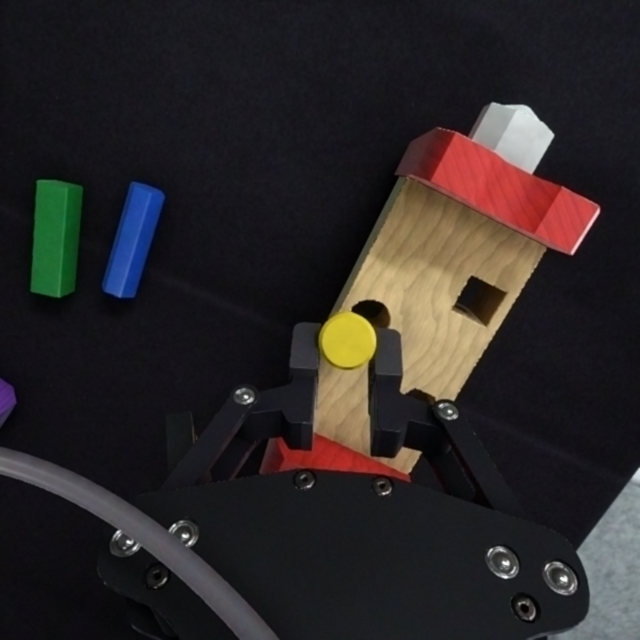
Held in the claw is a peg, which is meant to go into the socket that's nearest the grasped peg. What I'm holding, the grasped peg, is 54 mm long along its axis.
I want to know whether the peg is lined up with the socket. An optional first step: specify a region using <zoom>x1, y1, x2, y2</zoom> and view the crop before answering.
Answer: <zoom>260, 260, 450, 450</zoom>
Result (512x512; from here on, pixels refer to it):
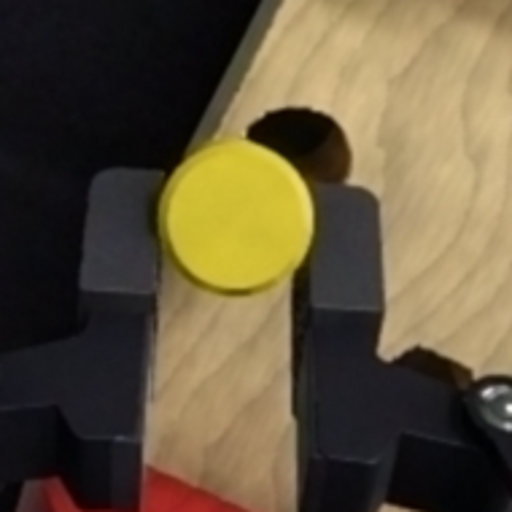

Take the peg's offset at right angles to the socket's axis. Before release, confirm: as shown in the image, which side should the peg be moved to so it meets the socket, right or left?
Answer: Right

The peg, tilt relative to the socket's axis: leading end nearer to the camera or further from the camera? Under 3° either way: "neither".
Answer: further

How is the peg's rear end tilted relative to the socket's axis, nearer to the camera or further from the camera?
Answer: nearer

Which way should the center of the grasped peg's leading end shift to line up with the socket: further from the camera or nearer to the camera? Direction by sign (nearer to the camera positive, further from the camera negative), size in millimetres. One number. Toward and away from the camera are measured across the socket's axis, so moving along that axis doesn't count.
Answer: +1.8

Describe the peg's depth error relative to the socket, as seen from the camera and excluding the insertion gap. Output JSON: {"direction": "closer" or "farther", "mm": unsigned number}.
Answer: {"direction": "farther", "mm": 1.8}

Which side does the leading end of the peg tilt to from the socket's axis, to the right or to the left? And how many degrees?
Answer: left, 2°

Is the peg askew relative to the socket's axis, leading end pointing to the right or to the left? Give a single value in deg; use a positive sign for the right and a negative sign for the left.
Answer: -2
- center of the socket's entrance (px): [294, 161]
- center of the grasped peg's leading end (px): [228, 193]
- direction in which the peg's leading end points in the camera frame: [0.03, -0.03, 1.00]
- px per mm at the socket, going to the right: 6.9
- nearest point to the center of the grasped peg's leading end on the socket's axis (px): [296, 176]
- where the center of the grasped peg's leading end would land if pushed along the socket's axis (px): [228, 177]
